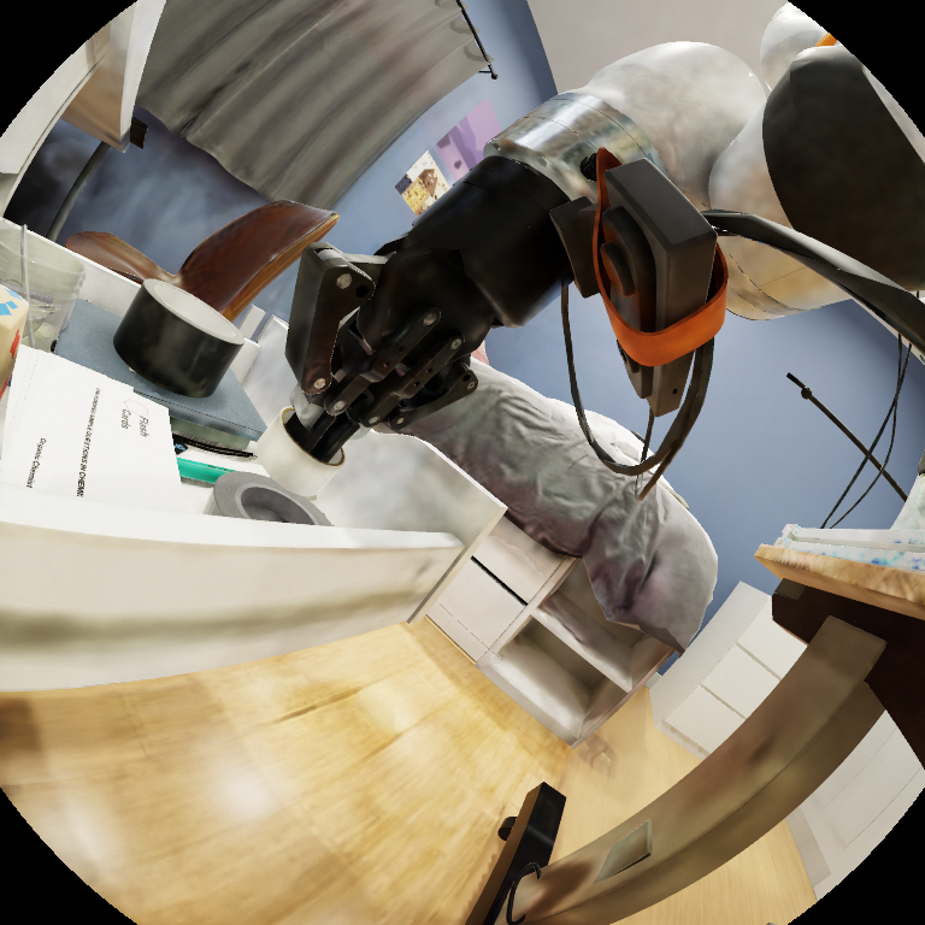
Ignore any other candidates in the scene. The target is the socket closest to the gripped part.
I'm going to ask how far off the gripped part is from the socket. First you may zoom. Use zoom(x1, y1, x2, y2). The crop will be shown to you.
zoom(190, 420, 350, 580)
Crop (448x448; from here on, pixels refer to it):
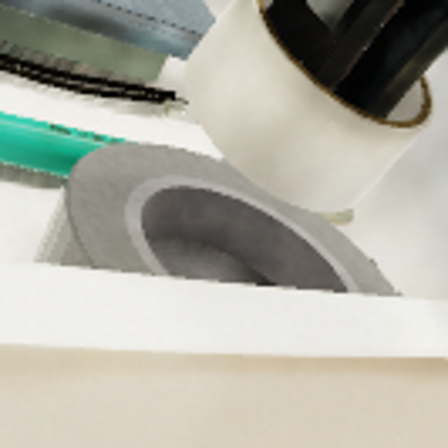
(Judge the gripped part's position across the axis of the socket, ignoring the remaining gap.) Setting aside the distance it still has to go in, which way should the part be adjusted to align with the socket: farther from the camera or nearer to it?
Nearer
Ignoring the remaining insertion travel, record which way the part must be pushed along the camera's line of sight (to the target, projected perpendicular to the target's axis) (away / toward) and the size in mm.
Toward, 6.7 mm
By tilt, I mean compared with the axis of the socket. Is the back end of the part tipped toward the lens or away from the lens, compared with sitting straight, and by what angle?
Toward the lens, 9°
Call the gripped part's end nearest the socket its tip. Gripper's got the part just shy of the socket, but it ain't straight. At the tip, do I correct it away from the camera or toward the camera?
Toward
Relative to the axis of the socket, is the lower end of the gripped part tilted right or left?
left
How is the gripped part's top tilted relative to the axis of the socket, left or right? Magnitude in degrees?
right, 9 deg
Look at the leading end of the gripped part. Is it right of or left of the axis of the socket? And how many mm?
left, 8.3 mm
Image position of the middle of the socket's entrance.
(249, 261)
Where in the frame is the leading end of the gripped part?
(278, 124)
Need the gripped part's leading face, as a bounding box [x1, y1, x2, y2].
[184, 42, 366, 212]
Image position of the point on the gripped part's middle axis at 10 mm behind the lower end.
(306, 89)
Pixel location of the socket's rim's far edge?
(271, 215)
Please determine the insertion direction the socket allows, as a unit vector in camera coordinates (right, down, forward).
[-0.58, 0.81, 0.11]
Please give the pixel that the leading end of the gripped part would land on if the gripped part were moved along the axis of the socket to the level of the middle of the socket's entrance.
(221, 227)
